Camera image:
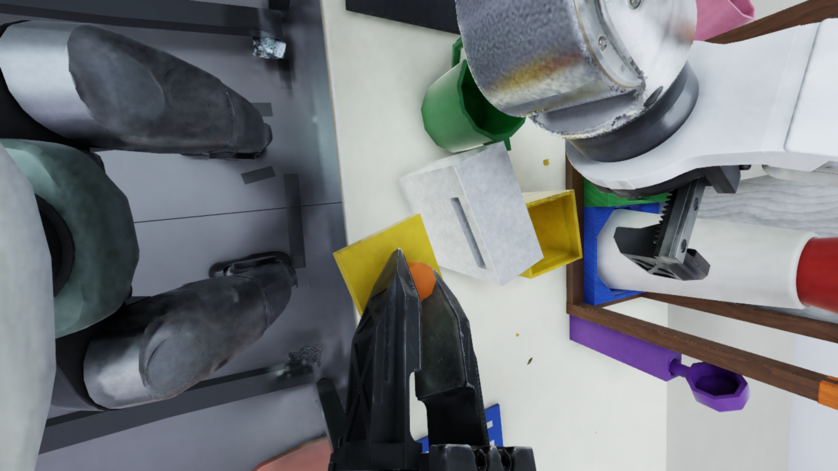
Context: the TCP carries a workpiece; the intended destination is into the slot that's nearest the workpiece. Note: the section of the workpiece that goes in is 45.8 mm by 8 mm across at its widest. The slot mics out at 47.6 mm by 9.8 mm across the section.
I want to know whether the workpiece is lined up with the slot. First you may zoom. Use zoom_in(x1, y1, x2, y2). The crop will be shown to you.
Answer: zoom_in(260, 80, 540, 360)
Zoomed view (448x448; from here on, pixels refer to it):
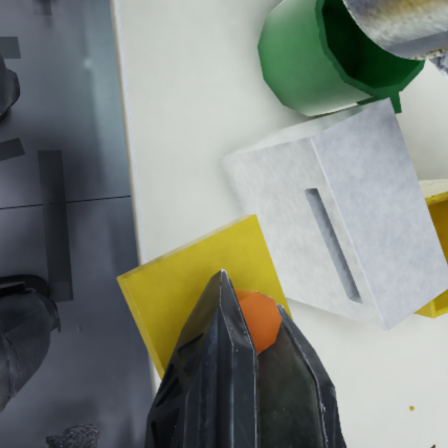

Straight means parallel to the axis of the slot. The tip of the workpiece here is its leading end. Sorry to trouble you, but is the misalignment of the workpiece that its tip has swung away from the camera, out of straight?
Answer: Yes

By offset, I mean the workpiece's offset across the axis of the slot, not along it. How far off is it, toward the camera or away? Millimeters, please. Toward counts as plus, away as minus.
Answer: +14.3 mm

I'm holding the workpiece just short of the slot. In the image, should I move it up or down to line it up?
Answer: down

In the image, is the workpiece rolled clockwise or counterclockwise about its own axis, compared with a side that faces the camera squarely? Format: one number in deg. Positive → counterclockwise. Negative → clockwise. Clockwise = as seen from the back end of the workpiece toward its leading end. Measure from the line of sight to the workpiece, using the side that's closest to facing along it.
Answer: -21
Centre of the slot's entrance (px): (333,247)
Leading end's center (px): (272,279)
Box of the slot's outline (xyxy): [303, 188, 363, 304]
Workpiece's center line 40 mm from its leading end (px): (168,341)
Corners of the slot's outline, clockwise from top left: (303,189), (317,188), (363,304), (348,299)
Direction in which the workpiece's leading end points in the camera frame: [0.76, -0.41, 0.50]
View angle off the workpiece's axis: 60°
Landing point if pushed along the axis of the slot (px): (348,234)
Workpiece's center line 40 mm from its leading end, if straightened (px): (164,344)
